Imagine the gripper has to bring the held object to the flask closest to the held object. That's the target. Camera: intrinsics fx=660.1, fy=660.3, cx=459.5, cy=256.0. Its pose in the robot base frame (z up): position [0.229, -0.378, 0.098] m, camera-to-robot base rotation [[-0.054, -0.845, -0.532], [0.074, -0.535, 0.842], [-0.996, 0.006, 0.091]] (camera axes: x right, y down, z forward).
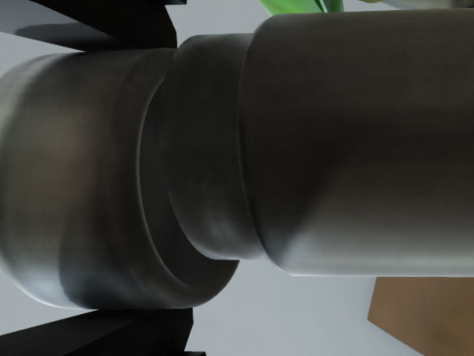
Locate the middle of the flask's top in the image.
[215, 150]
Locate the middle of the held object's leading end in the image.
[201, 180]
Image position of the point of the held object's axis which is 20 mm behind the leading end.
[123, 182]
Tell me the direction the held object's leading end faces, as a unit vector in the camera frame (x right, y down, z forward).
[1.00, -0.01, -0.10]
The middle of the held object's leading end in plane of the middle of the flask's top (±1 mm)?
no
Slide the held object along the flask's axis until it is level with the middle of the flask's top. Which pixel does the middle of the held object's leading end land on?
[212, 180]
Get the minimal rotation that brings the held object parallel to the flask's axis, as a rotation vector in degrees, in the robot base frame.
[0, 0, 0]
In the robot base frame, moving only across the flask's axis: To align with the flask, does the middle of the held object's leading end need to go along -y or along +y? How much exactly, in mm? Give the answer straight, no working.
+y, 6 mm
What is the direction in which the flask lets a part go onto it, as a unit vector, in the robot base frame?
[0.00, 0.00, -1.00]
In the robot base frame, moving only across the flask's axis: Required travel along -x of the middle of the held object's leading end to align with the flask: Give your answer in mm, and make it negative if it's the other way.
-5
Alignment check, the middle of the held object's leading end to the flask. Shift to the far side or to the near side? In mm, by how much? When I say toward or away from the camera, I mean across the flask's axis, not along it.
far side, 3 mm
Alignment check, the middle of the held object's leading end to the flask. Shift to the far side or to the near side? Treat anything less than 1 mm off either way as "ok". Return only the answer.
far side
